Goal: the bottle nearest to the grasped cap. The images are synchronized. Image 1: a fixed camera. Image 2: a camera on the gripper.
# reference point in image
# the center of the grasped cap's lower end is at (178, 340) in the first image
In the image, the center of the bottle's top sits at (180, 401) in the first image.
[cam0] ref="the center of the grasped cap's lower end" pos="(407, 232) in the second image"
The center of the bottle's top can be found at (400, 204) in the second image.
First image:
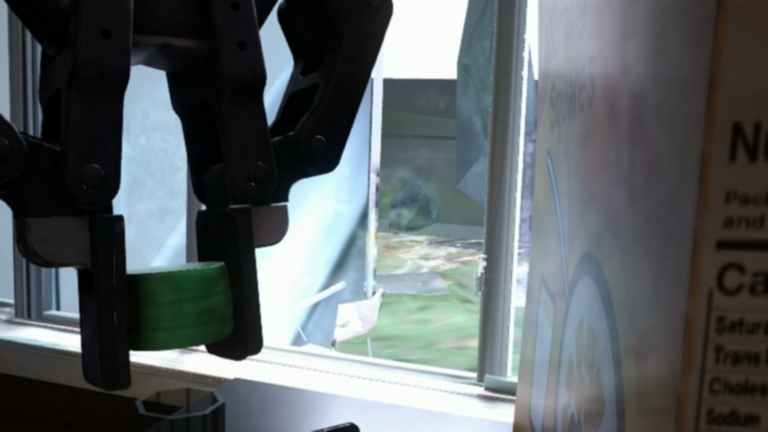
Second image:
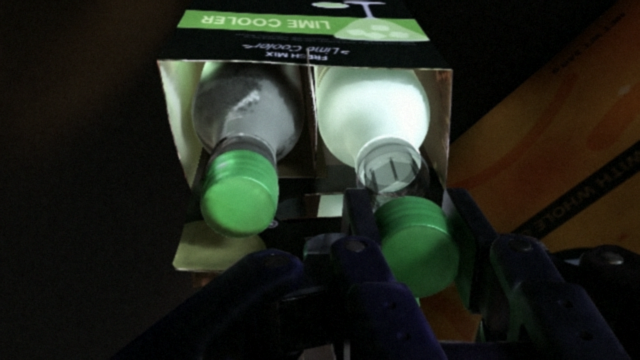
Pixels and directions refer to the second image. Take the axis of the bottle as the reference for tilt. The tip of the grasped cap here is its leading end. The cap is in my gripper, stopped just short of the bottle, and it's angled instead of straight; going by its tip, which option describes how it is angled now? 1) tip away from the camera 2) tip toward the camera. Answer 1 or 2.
1
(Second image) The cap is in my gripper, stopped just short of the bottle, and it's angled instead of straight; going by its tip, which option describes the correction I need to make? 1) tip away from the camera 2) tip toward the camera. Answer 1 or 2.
2
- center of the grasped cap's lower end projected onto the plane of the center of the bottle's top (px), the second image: (399, 204)
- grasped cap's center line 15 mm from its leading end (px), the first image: (173, 277)
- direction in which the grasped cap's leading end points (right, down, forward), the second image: [0.00, -0.40, 0.92]
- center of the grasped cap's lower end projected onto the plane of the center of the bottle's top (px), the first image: (178, 401)
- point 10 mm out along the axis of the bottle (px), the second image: (406, 222)
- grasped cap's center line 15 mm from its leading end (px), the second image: (415, 258)
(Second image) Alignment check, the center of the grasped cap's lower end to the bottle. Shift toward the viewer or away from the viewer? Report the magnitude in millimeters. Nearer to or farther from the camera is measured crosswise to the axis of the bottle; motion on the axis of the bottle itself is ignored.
away, 0.2 mm
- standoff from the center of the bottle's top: 15.0 mm
